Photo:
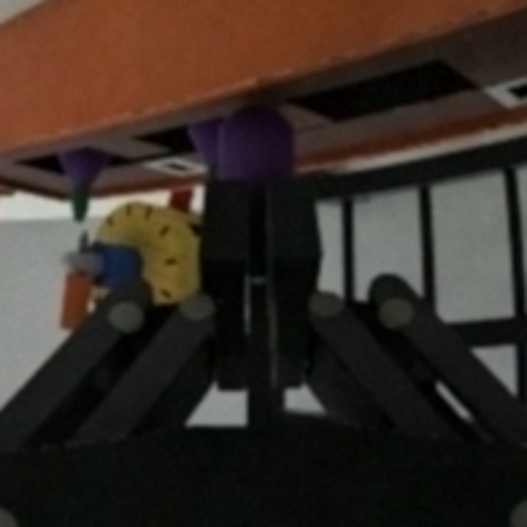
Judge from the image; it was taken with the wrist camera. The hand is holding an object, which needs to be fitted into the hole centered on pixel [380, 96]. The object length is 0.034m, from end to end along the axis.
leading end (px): (256, 117)
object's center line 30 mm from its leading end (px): (257, 259)
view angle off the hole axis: 71°
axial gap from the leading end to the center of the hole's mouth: 3 mm
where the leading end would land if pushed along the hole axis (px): (256, 101)

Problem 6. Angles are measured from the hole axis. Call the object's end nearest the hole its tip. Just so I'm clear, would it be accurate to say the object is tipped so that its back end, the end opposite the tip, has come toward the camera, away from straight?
Yes

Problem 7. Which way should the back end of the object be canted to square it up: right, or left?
It should be canted left.
